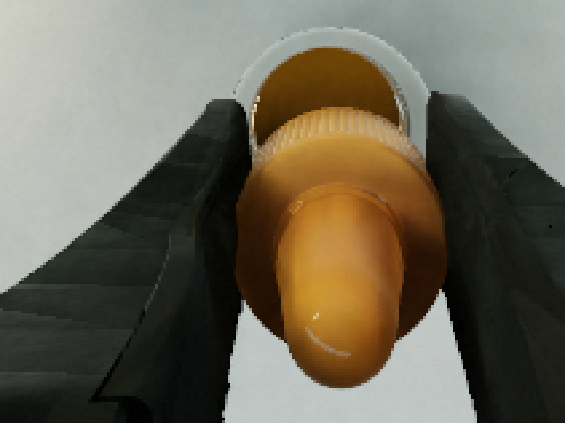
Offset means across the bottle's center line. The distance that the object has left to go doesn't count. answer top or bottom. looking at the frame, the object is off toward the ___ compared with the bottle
bottom
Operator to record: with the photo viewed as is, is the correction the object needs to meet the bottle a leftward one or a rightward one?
Leftward
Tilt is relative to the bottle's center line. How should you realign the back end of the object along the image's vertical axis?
Tilt it up
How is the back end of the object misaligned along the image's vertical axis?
Tilted down
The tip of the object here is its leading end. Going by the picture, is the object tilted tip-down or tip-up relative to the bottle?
tip-up
